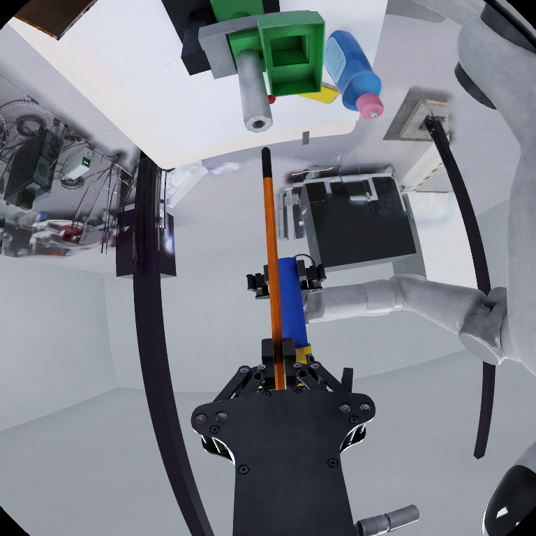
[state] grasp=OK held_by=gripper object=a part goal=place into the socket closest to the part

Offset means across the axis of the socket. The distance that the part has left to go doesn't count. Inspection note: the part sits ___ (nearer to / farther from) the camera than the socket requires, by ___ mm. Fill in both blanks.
Nearer to, 2.4 mm
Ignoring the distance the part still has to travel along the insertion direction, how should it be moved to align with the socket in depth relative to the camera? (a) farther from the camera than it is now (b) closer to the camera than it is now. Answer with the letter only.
a
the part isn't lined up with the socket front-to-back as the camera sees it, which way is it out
forward, toward the camera
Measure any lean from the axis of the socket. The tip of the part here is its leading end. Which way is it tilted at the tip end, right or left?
right
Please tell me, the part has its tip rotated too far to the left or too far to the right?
Too far to the right.
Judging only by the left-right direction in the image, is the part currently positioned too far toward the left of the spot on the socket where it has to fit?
No
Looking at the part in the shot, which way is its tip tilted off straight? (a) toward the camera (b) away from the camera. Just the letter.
a
